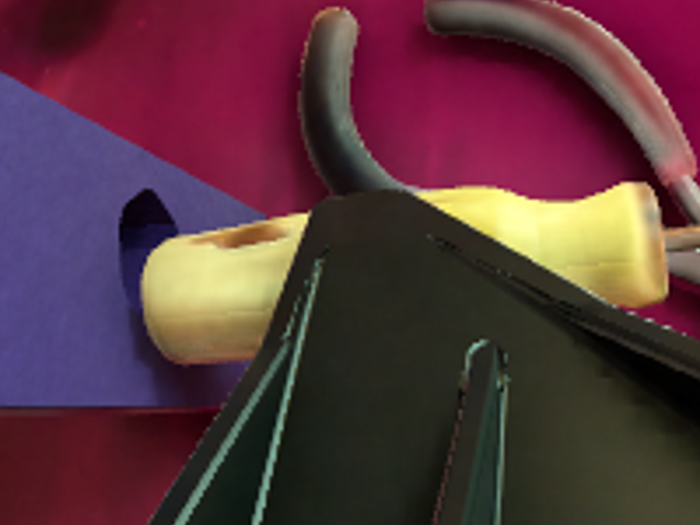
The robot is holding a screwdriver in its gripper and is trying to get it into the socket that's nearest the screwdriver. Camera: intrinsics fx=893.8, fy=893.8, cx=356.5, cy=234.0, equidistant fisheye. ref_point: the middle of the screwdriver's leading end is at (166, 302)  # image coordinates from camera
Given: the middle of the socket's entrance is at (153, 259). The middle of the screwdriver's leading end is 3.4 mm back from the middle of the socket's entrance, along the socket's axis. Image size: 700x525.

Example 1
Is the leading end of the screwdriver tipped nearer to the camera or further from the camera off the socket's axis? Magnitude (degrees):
0.7° nearer
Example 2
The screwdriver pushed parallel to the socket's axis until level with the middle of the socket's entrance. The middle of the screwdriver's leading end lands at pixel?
(145, 304)
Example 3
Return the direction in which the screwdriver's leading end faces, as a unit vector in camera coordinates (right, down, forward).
[-0.97, 0.13, 0.23]
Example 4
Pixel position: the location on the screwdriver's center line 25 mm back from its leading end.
(337, 282)
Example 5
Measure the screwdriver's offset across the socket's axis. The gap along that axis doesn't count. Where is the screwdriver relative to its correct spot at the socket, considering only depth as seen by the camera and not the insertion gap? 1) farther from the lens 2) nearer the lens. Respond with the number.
2
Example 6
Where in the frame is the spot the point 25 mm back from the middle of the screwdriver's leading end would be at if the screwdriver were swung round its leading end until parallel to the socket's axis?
(337, 284)
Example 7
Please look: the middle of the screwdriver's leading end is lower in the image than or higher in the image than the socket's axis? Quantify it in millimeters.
6.4 mm lower
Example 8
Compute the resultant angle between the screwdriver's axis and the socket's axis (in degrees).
0.8
